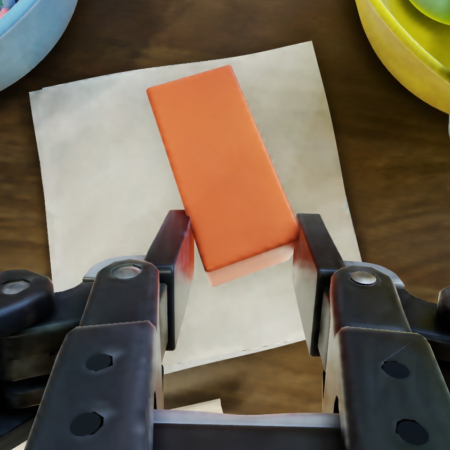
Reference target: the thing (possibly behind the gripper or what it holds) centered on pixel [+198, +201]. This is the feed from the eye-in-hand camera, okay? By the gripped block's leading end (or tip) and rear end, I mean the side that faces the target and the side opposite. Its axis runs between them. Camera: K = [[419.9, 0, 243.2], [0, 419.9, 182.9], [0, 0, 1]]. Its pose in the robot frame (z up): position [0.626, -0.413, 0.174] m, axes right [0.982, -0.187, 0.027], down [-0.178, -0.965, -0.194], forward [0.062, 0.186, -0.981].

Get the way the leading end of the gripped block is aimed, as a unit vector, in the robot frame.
[-0.03, -0.17, -0.98]
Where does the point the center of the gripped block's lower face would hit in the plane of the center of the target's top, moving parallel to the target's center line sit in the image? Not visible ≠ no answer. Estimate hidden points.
[223, 203]
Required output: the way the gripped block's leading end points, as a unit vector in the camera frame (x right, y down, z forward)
[-0.02, 0.36, 0.93]
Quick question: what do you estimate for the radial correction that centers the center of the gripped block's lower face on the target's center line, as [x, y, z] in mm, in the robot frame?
[-9.8, 2.6, 0.0]
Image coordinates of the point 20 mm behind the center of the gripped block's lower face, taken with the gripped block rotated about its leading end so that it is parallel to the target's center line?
[220, 183]
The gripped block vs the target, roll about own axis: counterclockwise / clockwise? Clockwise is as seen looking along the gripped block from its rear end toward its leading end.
Counterclockwise
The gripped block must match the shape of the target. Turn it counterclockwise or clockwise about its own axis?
Clockwise
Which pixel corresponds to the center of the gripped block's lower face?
[222, 194]
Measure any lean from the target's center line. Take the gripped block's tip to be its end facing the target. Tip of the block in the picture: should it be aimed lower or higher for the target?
higher
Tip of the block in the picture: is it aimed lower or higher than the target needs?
lower
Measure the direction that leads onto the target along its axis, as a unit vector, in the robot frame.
[0.00, 0.00, -1.00]
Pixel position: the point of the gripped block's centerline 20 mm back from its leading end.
[220, 172]
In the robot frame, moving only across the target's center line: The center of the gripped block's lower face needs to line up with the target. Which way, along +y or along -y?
+y
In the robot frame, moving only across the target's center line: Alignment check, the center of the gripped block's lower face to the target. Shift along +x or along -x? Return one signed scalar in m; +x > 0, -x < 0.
-0.010
